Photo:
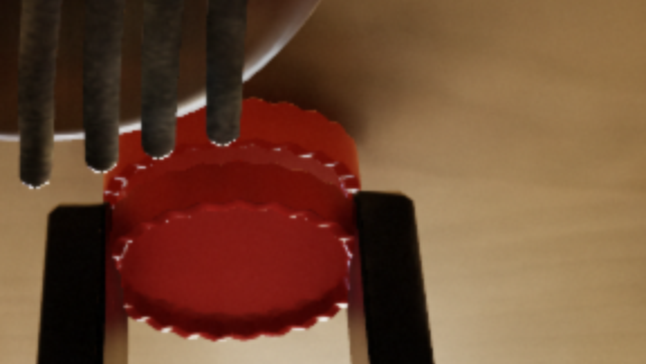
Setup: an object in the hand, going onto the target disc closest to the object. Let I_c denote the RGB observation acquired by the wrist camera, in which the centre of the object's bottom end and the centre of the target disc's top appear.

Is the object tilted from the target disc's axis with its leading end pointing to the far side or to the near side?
Far side
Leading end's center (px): [234, 236]
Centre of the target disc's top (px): [232, 204]
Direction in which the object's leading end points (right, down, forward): [-0.02, -0.79, 0.62]
